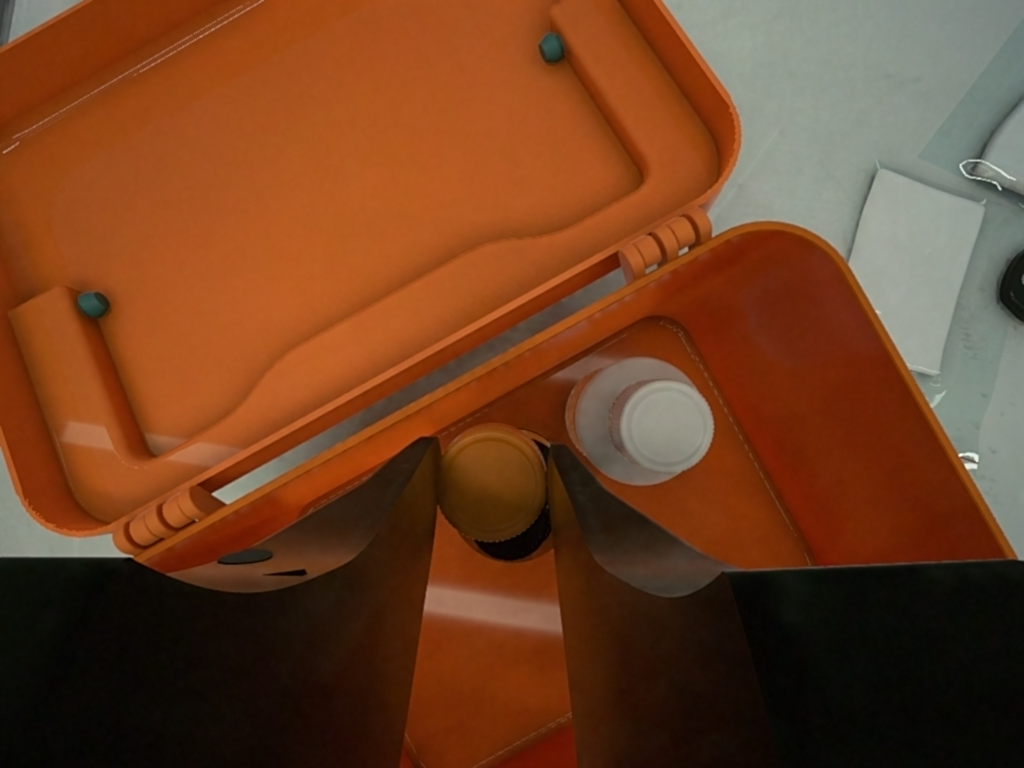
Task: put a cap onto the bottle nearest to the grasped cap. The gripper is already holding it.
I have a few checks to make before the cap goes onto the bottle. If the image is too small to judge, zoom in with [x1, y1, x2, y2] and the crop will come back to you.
[360, 280, 690, 610]
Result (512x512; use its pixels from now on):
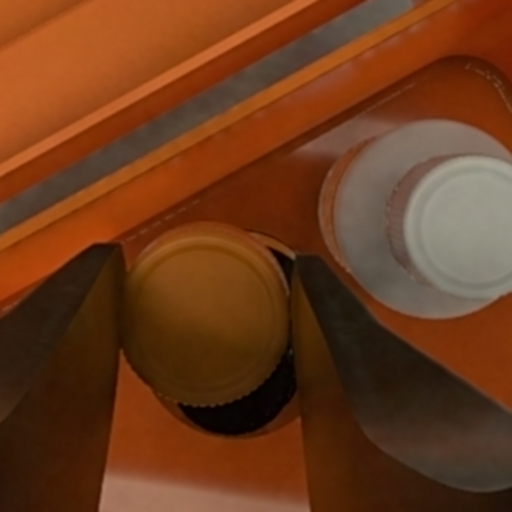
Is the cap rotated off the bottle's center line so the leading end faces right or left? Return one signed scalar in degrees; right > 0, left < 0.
-1
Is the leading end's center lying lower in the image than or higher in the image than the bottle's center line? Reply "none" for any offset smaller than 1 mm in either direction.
Higher
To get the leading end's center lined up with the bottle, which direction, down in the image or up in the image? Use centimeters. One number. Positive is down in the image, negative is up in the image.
1.5
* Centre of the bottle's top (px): x=231, y=372
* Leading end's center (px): x=206, y=303
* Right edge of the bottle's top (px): x=295, y=372
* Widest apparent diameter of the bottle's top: 128 px
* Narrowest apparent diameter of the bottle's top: 124 px
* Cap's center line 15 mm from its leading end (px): x=203, y=317
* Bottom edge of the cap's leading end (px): x=206, y=386
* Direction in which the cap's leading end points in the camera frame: [0.01, 0.01, 1.00]
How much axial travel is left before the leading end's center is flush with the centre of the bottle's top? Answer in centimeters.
Hard to tell from nearly end-on: probably 0.2 to 2 cm. A side view would help.
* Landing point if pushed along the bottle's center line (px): x=210, y=295
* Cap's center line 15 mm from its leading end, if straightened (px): x=201, y=316
